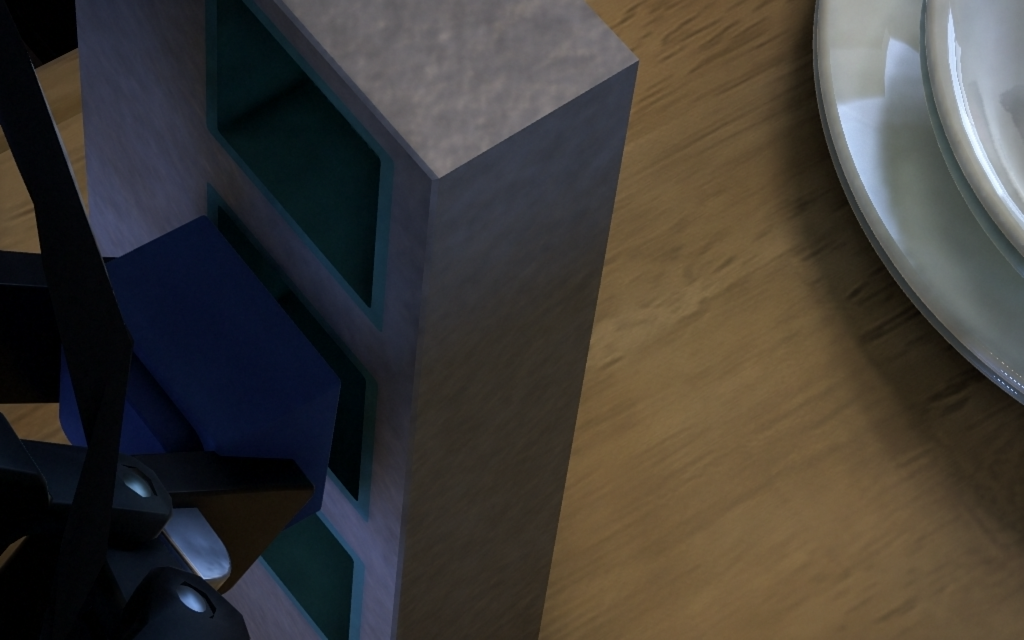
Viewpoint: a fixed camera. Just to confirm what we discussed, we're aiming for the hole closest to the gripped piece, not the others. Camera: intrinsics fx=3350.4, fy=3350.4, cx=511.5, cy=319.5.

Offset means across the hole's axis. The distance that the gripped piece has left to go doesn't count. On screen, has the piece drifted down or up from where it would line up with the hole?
Up

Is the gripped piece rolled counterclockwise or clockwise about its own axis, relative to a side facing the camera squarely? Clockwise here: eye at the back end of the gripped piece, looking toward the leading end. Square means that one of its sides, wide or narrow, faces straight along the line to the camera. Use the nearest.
counterclockwise

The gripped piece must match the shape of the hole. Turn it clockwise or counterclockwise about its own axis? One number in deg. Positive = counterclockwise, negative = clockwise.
-0.6

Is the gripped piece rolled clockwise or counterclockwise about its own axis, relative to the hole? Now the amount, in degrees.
counterclockwise, 0.6°

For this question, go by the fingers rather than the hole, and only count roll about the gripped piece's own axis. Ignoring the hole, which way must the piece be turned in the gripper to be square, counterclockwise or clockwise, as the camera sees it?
It must be turned clockwise in the gripper.

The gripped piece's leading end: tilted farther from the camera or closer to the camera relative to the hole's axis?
farther

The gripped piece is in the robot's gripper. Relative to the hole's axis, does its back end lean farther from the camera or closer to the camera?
closer

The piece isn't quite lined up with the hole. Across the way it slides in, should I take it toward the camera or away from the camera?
away

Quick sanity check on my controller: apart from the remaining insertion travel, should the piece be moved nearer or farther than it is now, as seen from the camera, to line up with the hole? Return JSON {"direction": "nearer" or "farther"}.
{"direction": "farther"}
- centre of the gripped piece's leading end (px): (264, 363)
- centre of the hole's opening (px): (289, 355)
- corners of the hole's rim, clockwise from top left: (217, 203), (366, 379), (357, 503), (218, 334)
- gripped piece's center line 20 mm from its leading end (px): (138, 430)
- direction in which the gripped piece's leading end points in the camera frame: [0.79, -0.43, 0.43]
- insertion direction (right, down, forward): [0.79, -0.49, 0.37]
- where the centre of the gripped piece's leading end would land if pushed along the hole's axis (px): (288, 348)
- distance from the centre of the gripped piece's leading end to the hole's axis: 1.6 mm
